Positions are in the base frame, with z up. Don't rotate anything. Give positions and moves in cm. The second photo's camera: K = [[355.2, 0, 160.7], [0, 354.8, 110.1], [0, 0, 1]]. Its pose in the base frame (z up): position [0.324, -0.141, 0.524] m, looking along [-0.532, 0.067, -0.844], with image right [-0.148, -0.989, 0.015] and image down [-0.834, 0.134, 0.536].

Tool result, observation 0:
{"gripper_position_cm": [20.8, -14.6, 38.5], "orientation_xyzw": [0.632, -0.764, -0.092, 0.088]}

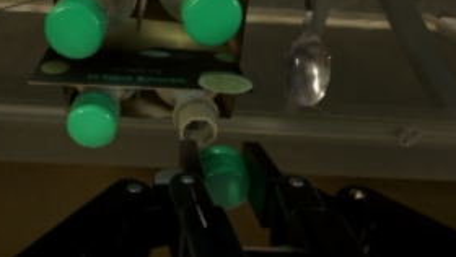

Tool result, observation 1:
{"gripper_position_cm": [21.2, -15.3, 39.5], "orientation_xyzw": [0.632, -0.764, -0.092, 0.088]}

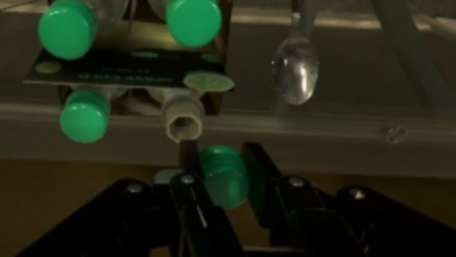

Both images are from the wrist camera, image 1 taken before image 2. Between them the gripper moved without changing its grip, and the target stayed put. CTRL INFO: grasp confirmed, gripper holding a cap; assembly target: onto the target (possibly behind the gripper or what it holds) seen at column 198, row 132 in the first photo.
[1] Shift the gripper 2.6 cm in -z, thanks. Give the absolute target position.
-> [21.2, -15.3, 36.9]
